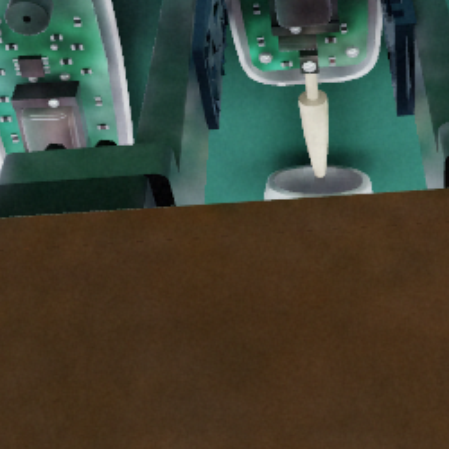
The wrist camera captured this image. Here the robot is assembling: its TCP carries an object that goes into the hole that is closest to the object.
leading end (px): (320, 173)
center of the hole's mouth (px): (318, 180)
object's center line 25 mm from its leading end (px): (312, 96)
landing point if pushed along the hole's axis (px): (320, 175)

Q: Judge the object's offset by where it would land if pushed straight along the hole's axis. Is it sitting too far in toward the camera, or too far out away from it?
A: Too far out away from it

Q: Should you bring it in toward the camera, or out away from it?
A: In toward the camera

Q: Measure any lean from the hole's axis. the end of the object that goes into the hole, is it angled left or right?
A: right

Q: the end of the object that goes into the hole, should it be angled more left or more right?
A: left
